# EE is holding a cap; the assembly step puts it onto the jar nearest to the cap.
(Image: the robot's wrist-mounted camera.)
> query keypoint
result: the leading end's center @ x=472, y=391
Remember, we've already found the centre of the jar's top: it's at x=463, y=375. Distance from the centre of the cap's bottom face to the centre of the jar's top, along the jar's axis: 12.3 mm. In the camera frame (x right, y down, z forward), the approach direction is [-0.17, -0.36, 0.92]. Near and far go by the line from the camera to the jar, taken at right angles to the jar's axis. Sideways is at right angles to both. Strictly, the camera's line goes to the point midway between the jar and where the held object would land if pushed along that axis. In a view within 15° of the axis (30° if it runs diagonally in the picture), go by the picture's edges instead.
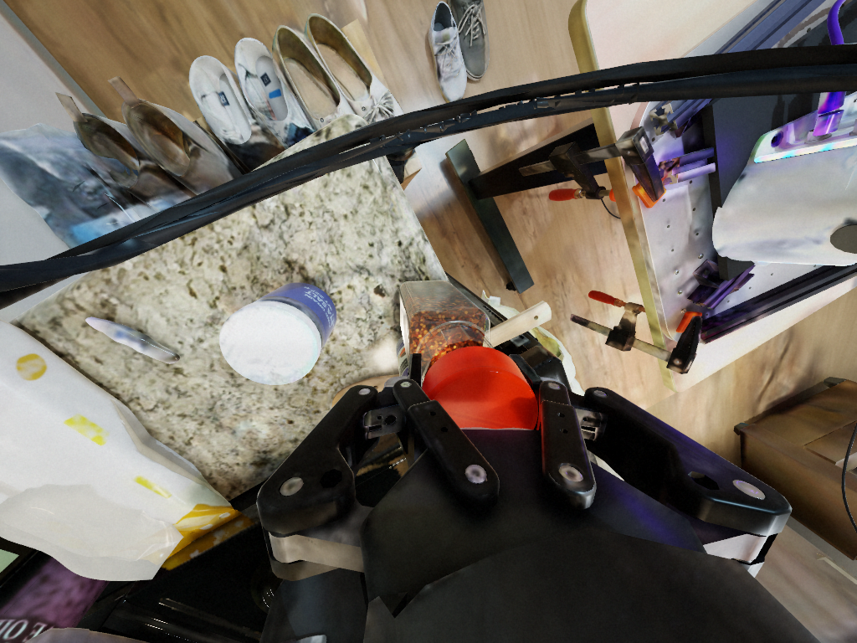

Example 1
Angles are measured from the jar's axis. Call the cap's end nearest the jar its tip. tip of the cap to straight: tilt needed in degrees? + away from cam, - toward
-5°

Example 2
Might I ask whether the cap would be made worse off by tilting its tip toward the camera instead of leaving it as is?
No

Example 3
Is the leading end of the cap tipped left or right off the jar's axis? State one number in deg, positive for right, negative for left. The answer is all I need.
9

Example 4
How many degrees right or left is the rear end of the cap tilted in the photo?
9° left.

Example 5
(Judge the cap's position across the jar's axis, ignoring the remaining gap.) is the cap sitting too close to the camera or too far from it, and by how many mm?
too far from the camera, 2.5 mm

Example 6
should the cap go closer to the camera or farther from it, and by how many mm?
closer to the camera, 2.5 mm
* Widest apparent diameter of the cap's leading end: 102 px
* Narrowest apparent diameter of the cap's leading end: 83 px
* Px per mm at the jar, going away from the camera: 1.4
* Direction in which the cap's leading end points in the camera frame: [0.00, -0.36, 0.93]
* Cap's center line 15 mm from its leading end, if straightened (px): x=482, y=410
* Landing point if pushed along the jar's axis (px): x=465, y=378
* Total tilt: 10°
